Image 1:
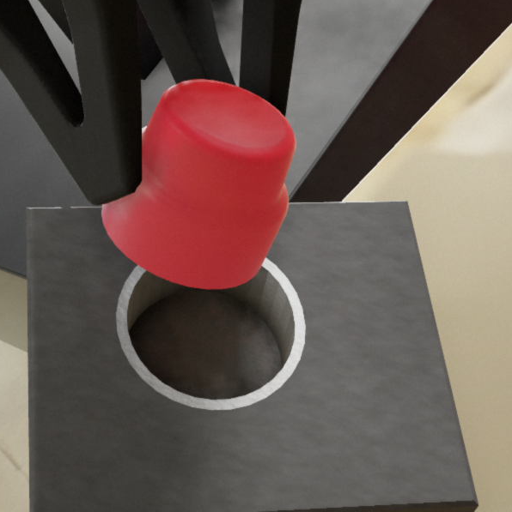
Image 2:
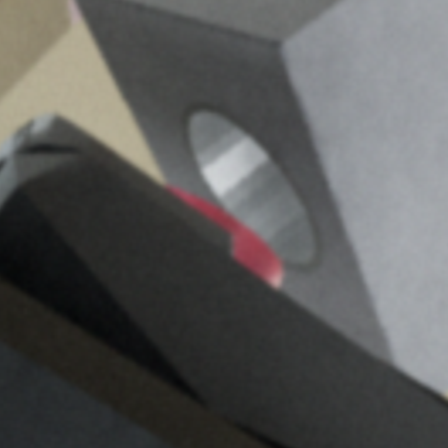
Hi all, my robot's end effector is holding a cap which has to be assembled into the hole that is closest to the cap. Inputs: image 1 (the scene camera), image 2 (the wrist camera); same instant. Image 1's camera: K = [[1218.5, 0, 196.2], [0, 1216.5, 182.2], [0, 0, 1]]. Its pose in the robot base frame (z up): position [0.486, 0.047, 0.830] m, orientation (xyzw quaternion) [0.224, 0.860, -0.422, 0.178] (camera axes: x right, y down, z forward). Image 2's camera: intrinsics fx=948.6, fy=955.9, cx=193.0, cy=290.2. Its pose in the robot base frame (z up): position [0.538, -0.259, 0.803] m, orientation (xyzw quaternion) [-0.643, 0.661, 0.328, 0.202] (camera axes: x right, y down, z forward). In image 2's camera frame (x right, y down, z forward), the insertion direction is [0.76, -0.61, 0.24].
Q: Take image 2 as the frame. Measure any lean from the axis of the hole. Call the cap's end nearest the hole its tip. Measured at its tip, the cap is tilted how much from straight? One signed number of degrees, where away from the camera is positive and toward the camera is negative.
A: +4.3°
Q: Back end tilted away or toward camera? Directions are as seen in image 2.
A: toward
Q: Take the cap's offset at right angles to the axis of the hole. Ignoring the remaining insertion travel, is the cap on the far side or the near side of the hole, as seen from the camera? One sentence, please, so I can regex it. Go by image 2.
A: It is on the near side.
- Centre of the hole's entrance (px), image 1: (211, 319)
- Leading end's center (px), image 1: (182, 233)
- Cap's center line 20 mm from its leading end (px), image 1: (215, 155)
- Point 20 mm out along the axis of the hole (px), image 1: (222, 268)
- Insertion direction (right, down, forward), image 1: [-0.10, 0.59, 0.80]
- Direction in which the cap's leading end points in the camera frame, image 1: [-0.32, 0.77, 0.55]
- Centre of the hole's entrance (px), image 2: (249, 189)
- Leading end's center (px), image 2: (194, 234)
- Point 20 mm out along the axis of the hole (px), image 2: (169, 252)
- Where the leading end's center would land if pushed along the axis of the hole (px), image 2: (268, 176)
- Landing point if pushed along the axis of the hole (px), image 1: (175, 280)
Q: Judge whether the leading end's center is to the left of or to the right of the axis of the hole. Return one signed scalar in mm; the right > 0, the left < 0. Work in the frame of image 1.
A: -9.0
